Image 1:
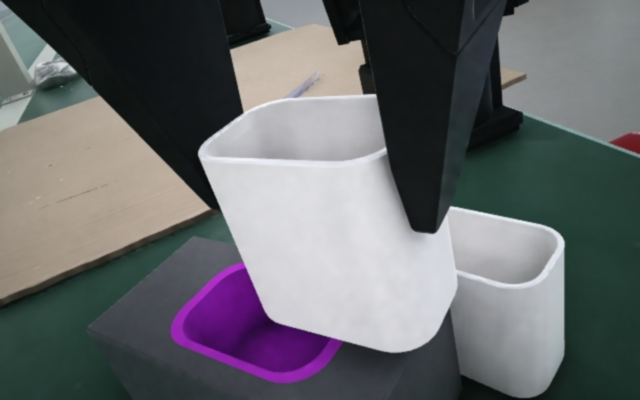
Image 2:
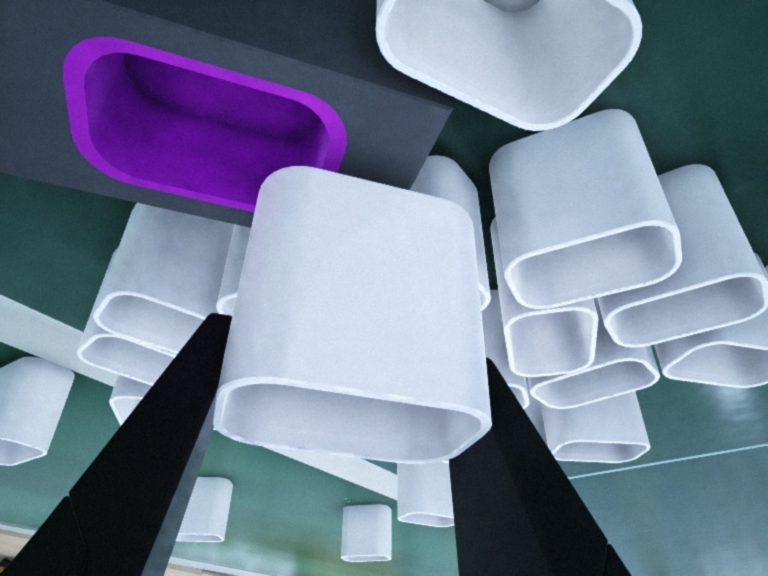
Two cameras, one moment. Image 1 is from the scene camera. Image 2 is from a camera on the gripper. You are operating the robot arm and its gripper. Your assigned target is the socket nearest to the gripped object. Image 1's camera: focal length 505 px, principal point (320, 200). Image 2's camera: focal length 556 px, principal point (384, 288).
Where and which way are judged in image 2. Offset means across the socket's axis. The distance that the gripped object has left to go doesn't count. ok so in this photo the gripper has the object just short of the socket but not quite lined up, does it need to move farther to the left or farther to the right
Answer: farther to the left
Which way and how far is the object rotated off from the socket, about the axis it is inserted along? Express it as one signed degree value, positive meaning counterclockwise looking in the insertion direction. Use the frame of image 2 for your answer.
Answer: +2°
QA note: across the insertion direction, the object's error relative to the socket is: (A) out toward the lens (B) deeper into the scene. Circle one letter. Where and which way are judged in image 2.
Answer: B
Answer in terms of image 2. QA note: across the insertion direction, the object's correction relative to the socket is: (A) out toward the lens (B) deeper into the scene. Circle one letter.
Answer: A
